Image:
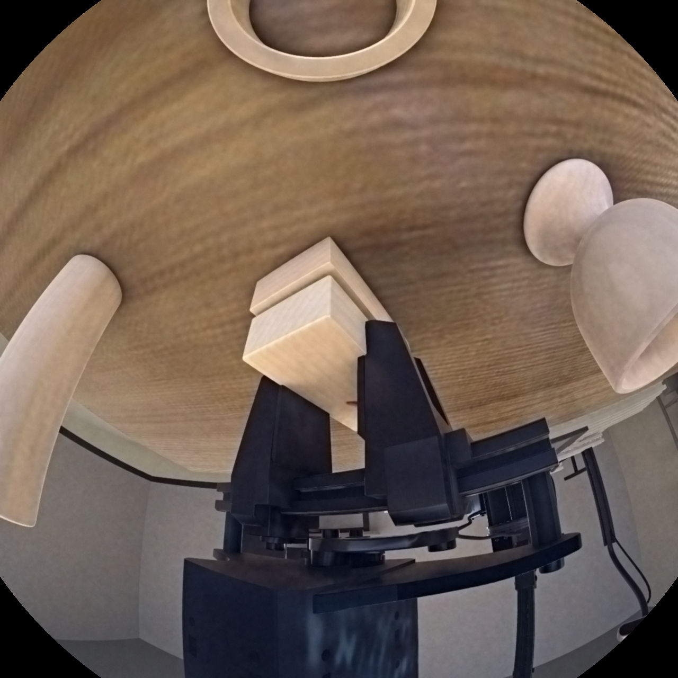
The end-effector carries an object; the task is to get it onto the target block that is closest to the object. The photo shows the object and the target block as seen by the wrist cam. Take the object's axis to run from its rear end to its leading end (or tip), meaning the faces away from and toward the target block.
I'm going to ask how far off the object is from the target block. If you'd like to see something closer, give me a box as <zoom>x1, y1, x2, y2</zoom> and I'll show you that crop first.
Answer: <zoom>180, 160, 480, 460</zoom>
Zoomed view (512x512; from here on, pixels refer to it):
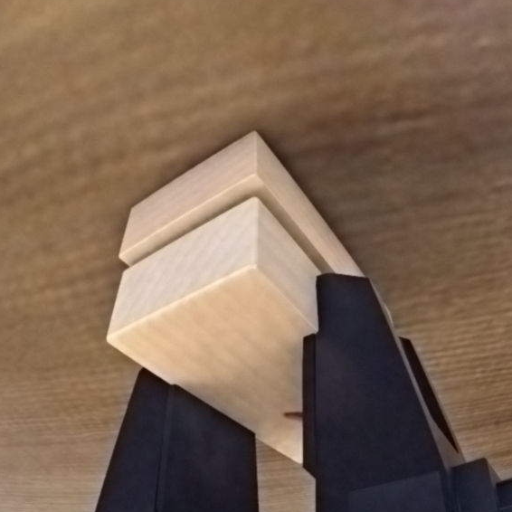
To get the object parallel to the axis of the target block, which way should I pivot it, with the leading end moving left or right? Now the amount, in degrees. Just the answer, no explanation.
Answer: Left, 1.4°
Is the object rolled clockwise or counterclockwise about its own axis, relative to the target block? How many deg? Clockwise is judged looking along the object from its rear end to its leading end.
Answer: Counterclockwise, 0.3°
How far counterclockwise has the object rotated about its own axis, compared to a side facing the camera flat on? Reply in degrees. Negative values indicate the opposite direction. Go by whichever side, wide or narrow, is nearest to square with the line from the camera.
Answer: 31.5
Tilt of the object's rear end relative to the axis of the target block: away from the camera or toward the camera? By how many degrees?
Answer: Away, 0.1°
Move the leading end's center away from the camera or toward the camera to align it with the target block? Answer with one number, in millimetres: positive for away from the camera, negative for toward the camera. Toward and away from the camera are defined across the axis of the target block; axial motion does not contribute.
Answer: -2
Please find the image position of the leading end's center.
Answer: (282, 328)
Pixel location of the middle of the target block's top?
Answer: (279, 315)
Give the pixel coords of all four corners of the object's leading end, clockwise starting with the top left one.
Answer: (121, 270), (255, 192), (403, 371), (297, 407)
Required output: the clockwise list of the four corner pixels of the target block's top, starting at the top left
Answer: (116, 258), (256, 173), (403, 357), (292, 398)
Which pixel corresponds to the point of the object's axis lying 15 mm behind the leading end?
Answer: (284, 394)
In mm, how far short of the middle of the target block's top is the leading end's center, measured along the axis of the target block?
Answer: 2 mm
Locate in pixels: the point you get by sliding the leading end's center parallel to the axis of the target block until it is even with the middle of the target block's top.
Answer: (281, 320)
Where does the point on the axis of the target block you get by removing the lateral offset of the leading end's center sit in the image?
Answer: (279, 322)
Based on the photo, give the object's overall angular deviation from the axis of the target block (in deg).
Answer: 1.4°
